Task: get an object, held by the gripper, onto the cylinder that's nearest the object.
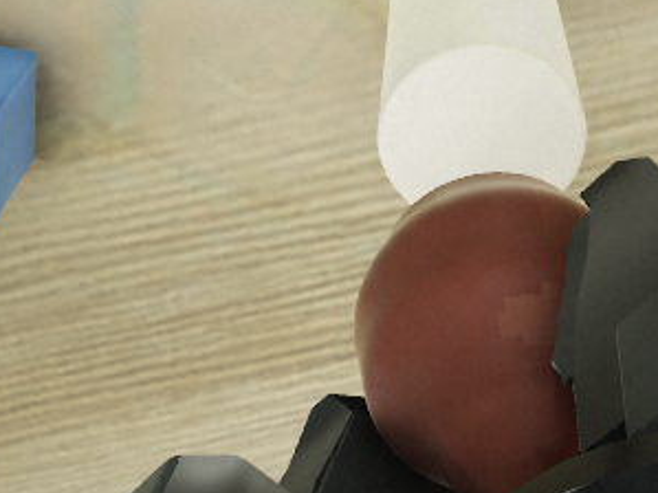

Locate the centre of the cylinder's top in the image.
(483, 143)
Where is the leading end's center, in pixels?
(489, 262)
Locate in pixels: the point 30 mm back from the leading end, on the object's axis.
(531, 451)
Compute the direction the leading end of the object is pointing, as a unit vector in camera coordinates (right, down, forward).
[-0.17, -0.49, 0.85]
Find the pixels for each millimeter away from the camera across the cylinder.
6.2
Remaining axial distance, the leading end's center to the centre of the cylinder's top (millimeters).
27.1 mm
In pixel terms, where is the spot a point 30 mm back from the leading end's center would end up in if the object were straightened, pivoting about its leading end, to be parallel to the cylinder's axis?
(502, 451)
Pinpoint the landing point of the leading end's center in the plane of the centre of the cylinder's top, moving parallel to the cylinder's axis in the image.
(481, 146)
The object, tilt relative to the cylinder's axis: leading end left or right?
Left
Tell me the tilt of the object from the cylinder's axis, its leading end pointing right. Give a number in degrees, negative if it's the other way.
-5
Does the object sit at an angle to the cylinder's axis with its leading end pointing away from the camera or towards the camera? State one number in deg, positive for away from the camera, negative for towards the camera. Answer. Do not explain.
-1
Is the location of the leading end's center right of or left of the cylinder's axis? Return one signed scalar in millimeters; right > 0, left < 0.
-0.4
